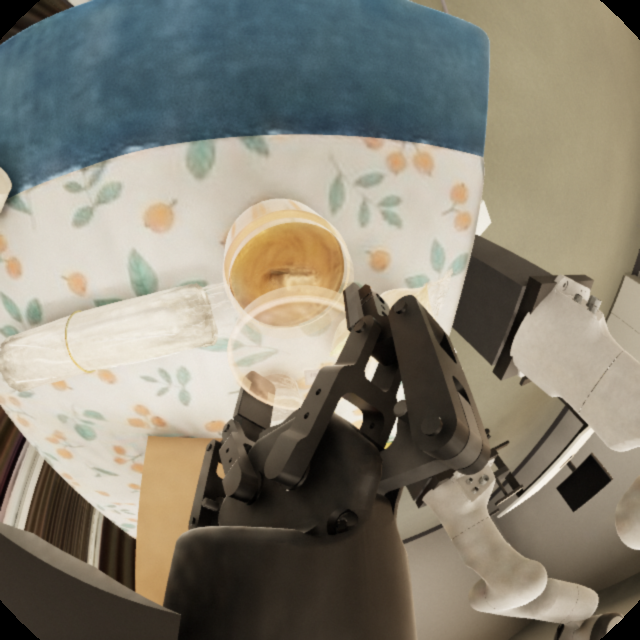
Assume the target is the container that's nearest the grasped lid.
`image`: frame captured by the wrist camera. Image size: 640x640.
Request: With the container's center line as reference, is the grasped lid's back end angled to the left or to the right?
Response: Left

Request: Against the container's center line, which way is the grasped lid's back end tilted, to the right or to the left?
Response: Left

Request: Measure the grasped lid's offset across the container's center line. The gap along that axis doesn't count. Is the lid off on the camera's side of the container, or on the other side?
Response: the other side

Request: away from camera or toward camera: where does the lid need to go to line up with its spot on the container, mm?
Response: toward camera, 28.9 mm

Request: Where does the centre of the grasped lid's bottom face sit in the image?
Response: (302, 350)

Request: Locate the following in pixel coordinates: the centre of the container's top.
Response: (289, 277)

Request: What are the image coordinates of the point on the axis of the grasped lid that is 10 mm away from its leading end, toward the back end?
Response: (302, 362)

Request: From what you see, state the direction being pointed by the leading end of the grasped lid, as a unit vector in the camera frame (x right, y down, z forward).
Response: [-0.05, -0.54, 0.84]

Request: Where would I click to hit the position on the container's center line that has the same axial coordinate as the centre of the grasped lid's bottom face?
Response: (301, 303)

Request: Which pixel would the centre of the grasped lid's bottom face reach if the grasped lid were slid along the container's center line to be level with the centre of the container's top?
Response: (291, 319)

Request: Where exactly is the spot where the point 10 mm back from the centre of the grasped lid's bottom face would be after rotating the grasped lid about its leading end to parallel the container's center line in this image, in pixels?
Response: (306, 361)
